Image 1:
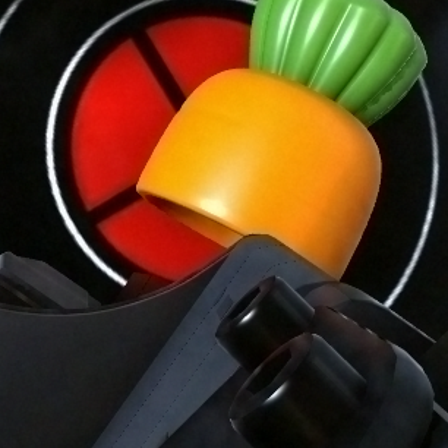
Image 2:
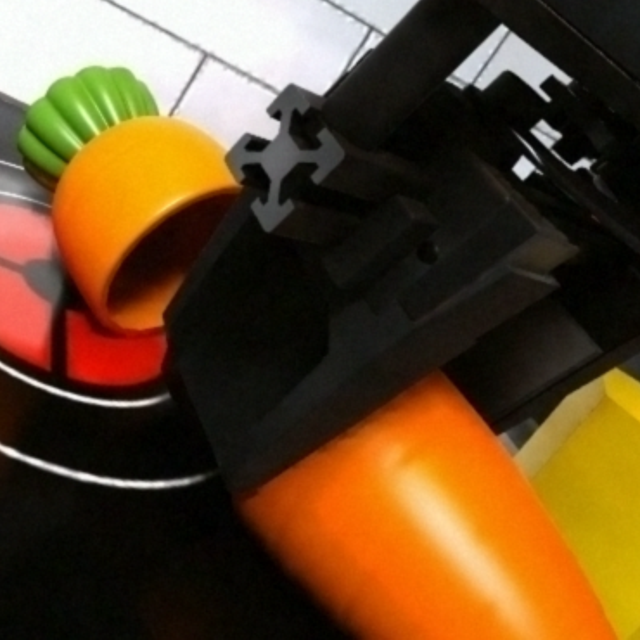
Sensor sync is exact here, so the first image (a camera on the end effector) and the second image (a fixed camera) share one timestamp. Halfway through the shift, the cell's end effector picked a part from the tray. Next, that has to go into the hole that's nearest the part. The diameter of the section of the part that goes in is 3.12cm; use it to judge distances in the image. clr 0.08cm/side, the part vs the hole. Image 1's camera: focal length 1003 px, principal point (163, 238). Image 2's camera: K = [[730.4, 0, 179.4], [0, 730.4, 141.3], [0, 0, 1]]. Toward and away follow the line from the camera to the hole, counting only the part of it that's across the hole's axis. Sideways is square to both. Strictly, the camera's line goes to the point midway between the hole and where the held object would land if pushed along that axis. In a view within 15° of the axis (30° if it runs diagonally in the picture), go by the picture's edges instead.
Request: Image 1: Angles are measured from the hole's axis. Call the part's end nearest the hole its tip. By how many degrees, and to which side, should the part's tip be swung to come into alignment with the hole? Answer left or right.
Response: 5 degrees, left
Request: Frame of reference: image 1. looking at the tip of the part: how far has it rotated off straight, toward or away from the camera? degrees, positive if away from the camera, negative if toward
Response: +10°
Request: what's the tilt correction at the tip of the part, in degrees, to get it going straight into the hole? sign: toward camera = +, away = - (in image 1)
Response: +10°
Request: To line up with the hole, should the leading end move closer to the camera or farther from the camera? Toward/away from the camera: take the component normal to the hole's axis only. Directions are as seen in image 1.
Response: closer
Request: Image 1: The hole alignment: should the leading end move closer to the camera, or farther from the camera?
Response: closer
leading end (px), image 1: (212, 324)
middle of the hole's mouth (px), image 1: (232, 241)
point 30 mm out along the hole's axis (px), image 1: (149, 400)
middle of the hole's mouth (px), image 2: (189, 263)
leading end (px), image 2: (240, 330)
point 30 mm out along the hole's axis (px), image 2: (293, 402)
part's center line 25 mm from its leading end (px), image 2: (338, 441)
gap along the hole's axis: 13.9 mm
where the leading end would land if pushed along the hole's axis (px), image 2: (197, 271)
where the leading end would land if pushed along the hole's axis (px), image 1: (250, 251)
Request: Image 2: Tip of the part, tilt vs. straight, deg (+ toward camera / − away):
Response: -10°
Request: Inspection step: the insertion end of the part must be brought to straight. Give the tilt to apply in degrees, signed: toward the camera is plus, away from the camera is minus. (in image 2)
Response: 10°
